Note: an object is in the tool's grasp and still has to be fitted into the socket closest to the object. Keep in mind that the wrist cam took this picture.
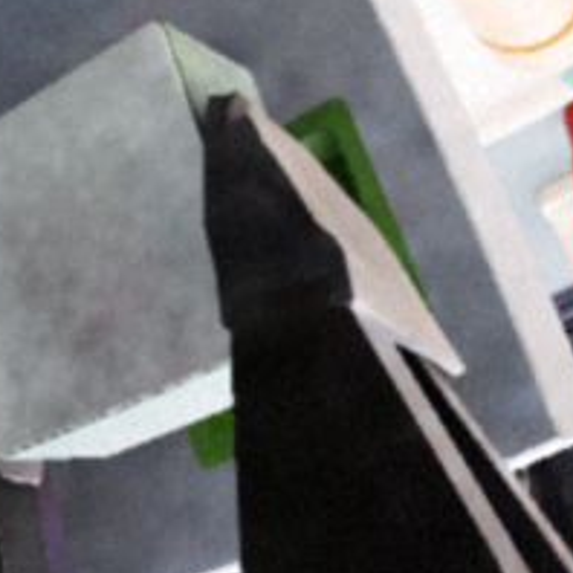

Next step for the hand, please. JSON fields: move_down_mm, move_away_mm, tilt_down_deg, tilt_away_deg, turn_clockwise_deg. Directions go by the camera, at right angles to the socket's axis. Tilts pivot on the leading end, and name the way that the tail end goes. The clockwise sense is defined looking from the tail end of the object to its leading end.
{"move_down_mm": -0.3, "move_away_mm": 6.9, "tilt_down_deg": 0, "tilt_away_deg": 0, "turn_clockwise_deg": -1}

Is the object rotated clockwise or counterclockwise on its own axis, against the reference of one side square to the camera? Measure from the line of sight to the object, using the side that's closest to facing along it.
Counterclockwise

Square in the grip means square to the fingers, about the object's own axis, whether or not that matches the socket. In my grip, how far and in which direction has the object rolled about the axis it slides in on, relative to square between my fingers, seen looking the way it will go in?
3.9° counterclockwise

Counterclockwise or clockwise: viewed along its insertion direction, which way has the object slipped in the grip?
It has slipped counterclockwise in the grip.

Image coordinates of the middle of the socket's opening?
(272, 285)

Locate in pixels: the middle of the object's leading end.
(176, 267)

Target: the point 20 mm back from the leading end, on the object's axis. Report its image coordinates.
(78, 245)

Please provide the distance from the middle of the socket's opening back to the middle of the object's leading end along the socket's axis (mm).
39.2 mm

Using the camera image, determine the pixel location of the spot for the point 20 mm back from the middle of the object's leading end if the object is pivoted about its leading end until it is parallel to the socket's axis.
(78, 244)

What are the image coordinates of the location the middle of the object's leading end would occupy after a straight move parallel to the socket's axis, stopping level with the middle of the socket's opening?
(311, 295)
